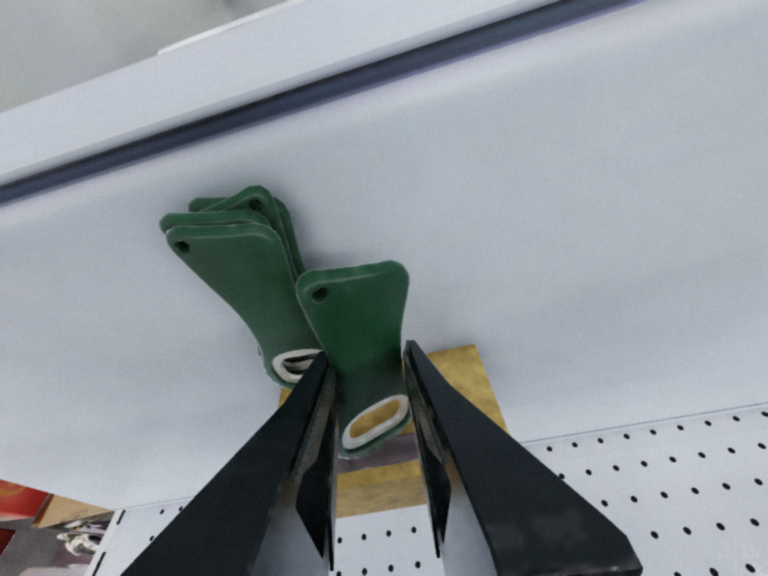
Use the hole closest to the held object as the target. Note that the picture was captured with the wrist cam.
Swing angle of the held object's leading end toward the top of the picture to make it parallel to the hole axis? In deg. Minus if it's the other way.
5.1

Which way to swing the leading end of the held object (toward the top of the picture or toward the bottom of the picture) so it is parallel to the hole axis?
up

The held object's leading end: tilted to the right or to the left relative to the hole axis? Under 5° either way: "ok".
left

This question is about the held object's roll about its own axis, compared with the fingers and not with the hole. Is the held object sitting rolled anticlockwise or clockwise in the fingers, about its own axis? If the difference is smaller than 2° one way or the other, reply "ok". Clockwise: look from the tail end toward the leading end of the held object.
anticlockwise

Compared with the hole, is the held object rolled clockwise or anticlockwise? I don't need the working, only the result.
anticlockwise

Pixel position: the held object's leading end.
(378, 444)

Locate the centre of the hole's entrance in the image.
(382, 451)

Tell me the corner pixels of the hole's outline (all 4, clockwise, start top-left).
(335, 448), (428, 431), (433, 455), (334, 473)

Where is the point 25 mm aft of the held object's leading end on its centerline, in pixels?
(374, 418)

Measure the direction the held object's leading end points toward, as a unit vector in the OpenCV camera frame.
[0.07, 0.79, 0.61]

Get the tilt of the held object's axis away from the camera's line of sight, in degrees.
25.7°

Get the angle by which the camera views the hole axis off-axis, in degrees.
23.1°

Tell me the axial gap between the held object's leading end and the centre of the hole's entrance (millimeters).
8 mm

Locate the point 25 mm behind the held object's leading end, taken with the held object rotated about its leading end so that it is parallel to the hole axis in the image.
(365, 423)

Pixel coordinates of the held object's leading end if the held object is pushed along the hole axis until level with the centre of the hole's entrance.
(382, 450)
